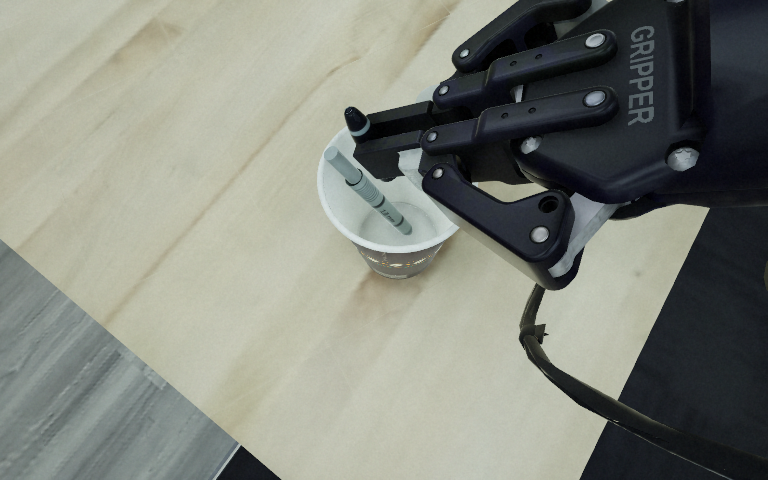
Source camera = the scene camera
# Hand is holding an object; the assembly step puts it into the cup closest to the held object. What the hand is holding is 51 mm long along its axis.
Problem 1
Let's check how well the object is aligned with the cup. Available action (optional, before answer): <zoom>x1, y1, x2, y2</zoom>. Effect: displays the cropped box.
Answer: <zoom>250, 10, 570, 330</zoom>
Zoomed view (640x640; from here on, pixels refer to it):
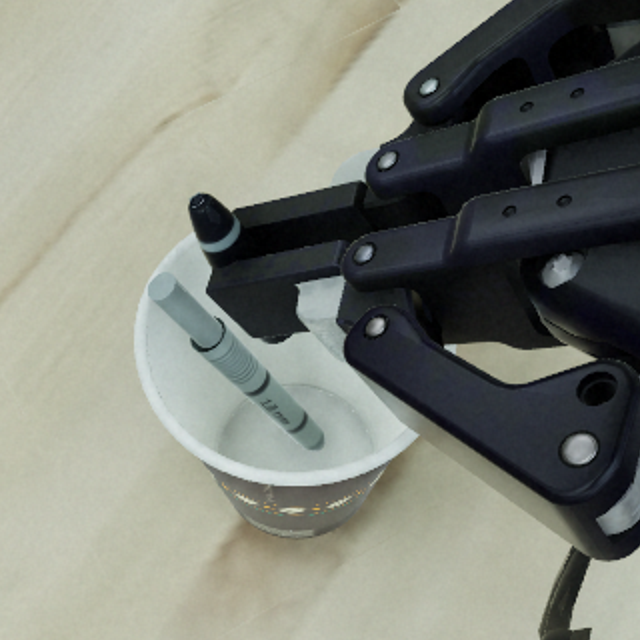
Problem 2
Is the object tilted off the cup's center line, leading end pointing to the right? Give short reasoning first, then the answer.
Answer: Leading end at (276, 324)
50 mm back along its center line: (200, 203)
If it were straight, that would be at (268, 209)
The difference has a component of 68.4 px to the left
At about 4.63 px/mm, that's 68.4 / 4.63 = 14.8 mm
Its top leans asin(14.8 / 50) = 17° that way, so its leading end points to the right
Final answer: Yes
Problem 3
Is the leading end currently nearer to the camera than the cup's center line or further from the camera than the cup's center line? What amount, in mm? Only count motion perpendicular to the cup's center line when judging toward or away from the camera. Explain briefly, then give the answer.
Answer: Leading end at (276, 324), cup at (293, 331)
Gap along the axis ≈ 3.8 mm
Pushed straight in, it lands at (277, 331)
Its miss has a component of 1.0 px further from the camera
Scale that way ≈ 3.24 px/mm
Offset = 1.0 / 3.24 = 0.3 mm
Final answer: 0.3 mm further
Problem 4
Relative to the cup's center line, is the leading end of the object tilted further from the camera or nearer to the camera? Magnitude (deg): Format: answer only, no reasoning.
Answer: 5 deg nearer
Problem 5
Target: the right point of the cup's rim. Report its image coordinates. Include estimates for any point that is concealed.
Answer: (445, 322)
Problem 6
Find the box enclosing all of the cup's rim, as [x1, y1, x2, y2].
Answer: [144, 205, 444, 472]
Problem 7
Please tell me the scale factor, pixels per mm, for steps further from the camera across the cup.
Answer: 3.2
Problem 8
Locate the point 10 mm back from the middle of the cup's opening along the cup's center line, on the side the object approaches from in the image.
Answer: (292, 313)
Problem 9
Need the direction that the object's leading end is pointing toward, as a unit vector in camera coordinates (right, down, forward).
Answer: [0.34, 0.38, 0.86]
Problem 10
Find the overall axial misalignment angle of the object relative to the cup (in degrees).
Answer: 18
